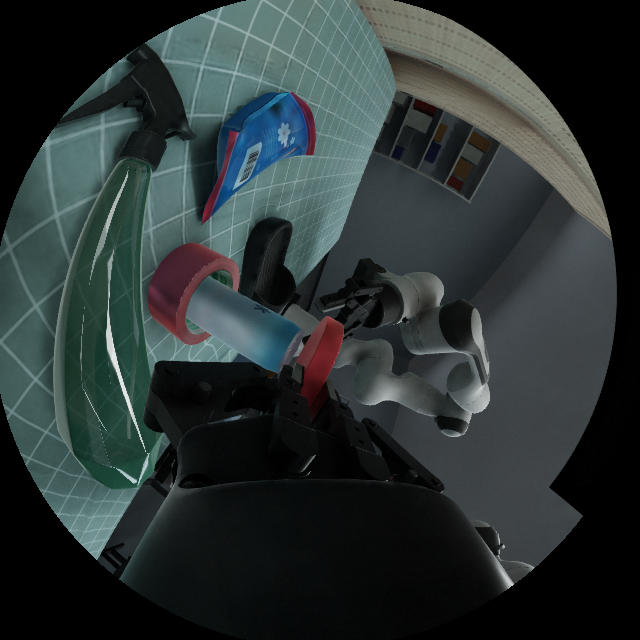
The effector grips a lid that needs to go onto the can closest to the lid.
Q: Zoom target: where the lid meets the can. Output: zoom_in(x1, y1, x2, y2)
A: zoom_in(230, 310, 400, 480)
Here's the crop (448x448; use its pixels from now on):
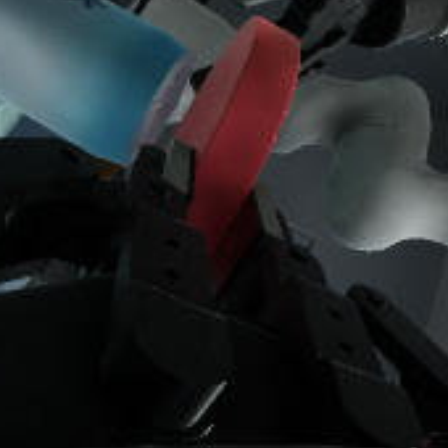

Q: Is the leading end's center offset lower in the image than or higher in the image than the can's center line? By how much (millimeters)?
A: 6.4 mm lower

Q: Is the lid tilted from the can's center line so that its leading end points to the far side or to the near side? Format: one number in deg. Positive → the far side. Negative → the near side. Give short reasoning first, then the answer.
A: If it were straight, the lid would be seen about 86° from end-on
It's seen about 96° from end-on
Its rear end leans 96 - 86 = 10° to the far side, so its leading end points to the near side
Answer: -10
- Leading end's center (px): [182, 144]
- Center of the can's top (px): [163, 112]
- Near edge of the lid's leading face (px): [200, 157]
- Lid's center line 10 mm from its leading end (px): [209, 158]
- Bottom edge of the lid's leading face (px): [114, 271]
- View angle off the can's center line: 83°
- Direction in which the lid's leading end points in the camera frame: [-0.87, -0.49, -0.10]
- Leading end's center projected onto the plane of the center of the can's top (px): [149, 126]
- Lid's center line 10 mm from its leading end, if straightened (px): [210, 159]
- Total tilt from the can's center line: 10°
